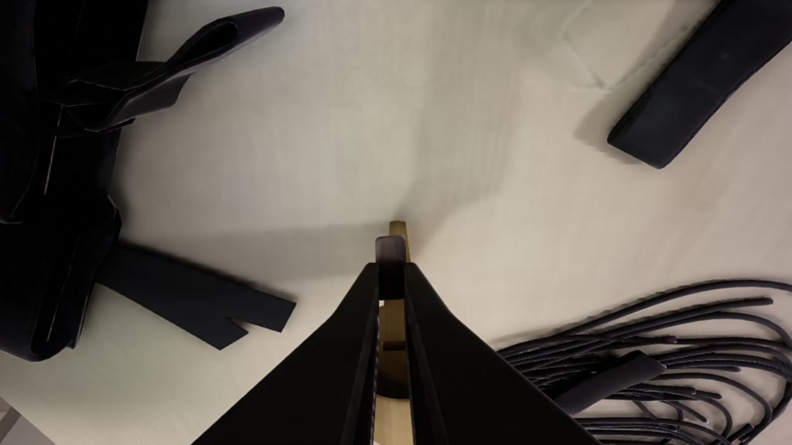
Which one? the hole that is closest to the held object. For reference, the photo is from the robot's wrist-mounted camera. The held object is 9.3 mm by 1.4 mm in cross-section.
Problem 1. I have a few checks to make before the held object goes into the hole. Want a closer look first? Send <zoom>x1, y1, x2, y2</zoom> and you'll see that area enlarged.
<zoom>290, 230, 450, 390</zoom>
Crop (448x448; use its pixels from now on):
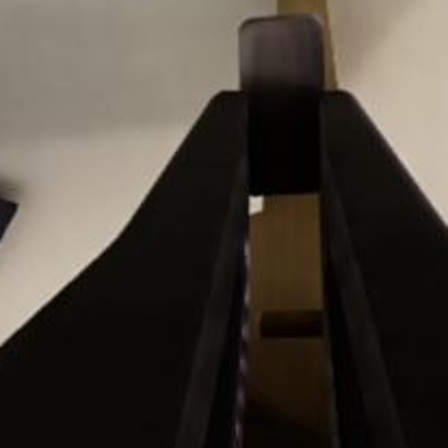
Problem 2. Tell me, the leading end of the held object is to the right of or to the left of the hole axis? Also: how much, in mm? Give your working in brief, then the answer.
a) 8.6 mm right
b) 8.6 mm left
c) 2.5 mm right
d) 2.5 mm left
Leading end at [284, 191], hole at [311, 323]
Gap along the axis ≈ 10.2 mm
Pushed straight in, it lands at [286, 253]
Its miss has a component of 23.5 px left
Scale that way ≈ 9.22 px/mm
Offset = 23.5 / 9.22 = 2.5 mm
Answer: d
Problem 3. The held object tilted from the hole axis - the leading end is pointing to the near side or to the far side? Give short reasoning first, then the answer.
If it were straight, the held object would be seen about 42° from end-on
It's seen about 58° from end-on
Its back end leans 58 - 42 = 16° to the far side, so its leading end points to the near side
Answer: near side
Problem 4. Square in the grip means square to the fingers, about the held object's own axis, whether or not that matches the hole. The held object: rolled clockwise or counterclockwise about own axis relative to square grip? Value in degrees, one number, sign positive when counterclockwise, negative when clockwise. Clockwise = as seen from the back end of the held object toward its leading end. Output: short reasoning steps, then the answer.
Across its leading end, its midline runs from [240, 193] to [327, 189]
Square in the fingers, that would run from [240, 193] to [327, 190]
So it's rolled about 2° counterclockwise
Answer: 2
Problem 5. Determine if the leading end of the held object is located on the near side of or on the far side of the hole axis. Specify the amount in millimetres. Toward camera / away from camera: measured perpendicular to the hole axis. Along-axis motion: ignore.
9.2 mm to the far side
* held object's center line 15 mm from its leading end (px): [279, 63]
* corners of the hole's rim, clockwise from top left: [258, 311], [364, 308], [366, 335], [258, 338]
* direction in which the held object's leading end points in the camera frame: [0.03, 0.93, 0.36]
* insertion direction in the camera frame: [0.02, 0.79, 0.61]
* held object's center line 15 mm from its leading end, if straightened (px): [280, 88]
